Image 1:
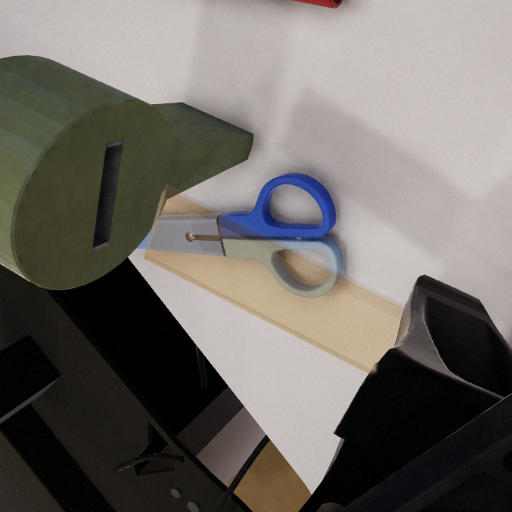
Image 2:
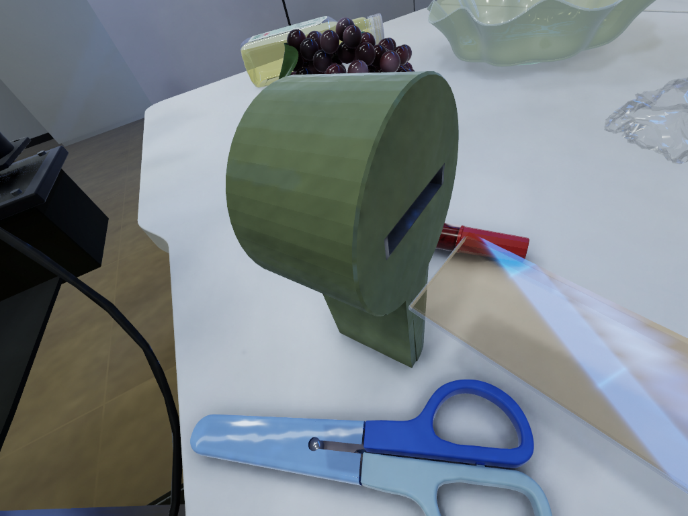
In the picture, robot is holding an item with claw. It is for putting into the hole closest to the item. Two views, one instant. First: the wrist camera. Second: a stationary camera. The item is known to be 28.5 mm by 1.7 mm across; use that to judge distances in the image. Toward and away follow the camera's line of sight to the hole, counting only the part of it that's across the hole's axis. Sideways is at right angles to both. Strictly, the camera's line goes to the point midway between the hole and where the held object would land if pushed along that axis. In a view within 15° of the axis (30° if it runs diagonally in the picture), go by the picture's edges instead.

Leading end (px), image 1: (154, 222)
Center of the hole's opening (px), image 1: (107, 196)
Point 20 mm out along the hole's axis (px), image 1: (161, 225)
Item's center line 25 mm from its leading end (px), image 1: (225, 258)
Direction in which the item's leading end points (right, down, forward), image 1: [-0.89, -0.45, 0.04]
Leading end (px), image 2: (440, 267)
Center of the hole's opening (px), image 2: (418, 207)
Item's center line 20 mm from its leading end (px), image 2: (520, 312)
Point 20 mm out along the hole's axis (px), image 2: (502, 224)
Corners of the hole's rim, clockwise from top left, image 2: (442, 166), (441, 184), (389, 255), (387, 236)
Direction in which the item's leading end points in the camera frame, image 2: [-0.76, -0.49, 0.43]
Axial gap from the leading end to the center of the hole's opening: 9.3 mm
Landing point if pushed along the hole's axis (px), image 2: (405, 257)
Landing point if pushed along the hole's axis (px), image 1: (131, 210)
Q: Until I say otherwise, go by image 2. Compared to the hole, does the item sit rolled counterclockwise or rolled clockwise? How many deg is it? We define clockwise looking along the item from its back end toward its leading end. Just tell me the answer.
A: 4 deg counterclockwise
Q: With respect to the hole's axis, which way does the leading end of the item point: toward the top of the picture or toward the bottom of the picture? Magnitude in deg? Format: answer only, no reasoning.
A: 13 deg up
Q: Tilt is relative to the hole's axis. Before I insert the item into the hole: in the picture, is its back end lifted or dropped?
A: Dropped
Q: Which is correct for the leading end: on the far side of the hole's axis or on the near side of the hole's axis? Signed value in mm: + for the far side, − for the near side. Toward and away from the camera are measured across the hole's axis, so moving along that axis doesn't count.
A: 1.3
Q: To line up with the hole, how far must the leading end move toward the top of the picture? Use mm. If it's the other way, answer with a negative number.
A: 13.4
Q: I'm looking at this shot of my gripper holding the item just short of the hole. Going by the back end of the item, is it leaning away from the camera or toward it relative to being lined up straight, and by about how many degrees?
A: Away from the camera, 2°
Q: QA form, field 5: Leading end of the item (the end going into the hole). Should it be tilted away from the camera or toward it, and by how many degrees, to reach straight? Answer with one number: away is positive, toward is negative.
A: 2°
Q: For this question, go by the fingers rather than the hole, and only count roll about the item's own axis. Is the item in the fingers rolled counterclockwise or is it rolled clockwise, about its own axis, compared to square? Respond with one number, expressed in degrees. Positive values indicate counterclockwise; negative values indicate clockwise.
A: 4
